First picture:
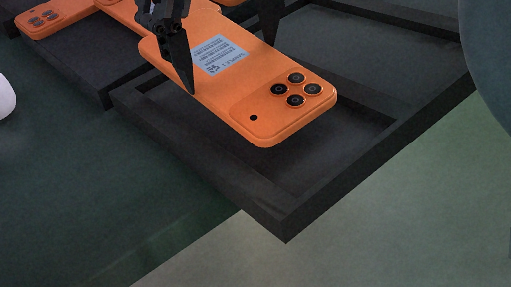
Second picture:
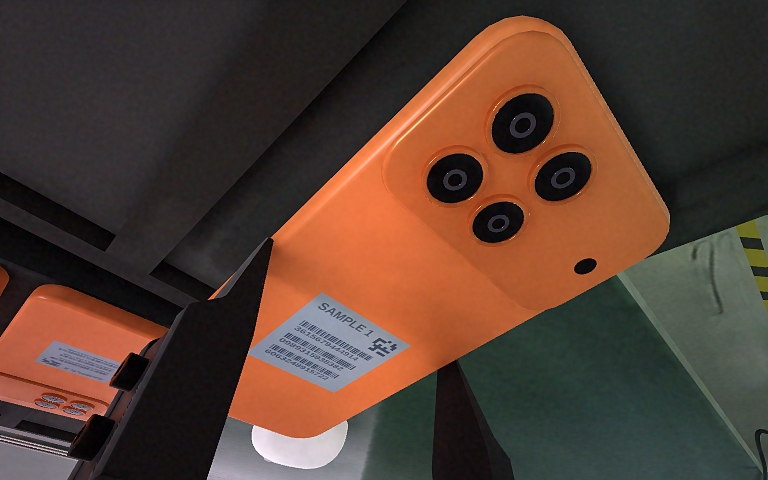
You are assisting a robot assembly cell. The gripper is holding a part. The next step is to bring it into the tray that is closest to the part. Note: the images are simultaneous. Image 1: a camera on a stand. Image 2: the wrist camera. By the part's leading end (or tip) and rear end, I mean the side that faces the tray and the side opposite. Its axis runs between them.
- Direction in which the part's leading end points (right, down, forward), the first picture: [0.07, 0.69, 0.72]
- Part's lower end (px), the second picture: [369, 298]
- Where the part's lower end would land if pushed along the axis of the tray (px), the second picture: [377, 242]

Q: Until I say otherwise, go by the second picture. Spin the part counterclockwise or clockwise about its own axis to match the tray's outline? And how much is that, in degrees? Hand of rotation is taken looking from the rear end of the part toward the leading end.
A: Clockwise, 1.0 degrees
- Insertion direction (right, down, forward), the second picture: [0.09, -0.72, 0.69]
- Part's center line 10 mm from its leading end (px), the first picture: [231, 64]
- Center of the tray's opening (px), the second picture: [395, 224]

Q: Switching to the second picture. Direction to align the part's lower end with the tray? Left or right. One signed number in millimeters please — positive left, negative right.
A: -5.7
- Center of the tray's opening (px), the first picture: [250, 104]
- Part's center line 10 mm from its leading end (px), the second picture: [370, 322]
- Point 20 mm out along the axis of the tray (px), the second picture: [391, 268]
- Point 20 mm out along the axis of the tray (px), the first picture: [245, 82]

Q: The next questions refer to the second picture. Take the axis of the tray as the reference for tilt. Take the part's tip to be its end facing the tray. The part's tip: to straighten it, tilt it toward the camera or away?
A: Toward, by 8.6°.

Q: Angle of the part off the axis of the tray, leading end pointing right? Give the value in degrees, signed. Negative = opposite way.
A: -7.3
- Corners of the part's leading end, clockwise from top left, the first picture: [134, 51], [207, 13], [343, 100], [264, 154]

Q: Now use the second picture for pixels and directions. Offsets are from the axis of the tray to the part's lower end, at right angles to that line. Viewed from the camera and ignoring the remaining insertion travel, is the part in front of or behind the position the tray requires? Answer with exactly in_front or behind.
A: behind
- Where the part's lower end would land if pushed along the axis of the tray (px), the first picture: [239, 101]
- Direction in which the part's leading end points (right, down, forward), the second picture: [-0.05, -0.62, 0.78]
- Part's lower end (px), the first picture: [232, 74]
